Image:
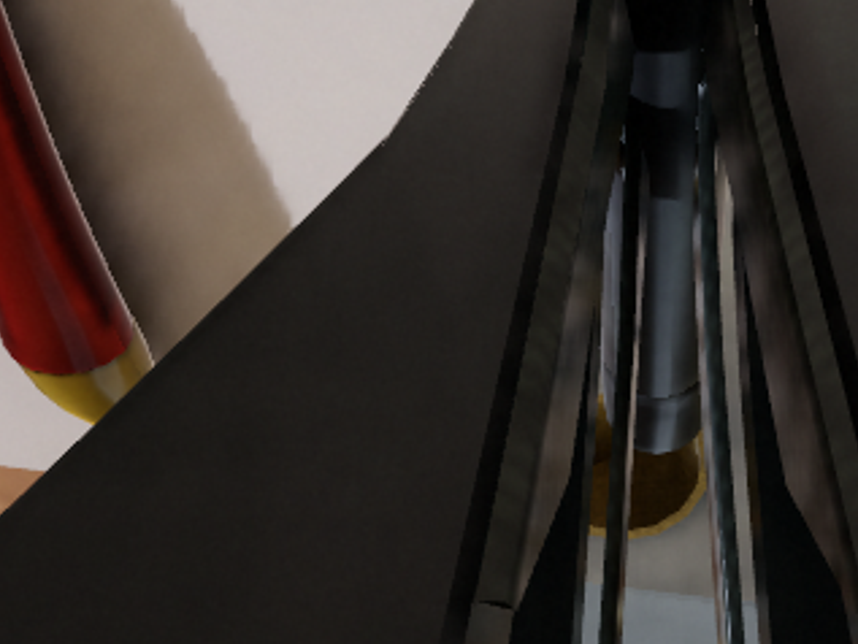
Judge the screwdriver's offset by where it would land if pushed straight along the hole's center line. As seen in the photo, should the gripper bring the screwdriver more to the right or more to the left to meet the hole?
It should bring it more to the left.
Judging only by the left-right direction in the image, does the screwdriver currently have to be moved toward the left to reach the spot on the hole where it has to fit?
Yes
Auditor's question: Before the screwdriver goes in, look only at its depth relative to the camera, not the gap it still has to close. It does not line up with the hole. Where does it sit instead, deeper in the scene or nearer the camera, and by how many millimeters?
Deeper in the scene, 2.1 mm
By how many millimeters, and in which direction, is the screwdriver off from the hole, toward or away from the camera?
2.1 mm away from the camera
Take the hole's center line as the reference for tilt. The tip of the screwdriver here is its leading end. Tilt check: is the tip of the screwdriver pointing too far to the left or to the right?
left
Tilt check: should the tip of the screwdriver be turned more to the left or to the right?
right
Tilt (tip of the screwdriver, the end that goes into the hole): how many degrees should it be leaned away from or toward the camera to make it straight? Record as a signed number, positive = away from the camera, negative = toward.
-12.6°
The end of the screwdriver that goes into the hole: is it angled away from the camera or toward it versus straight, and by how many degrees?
Away from the camera, 12.6°
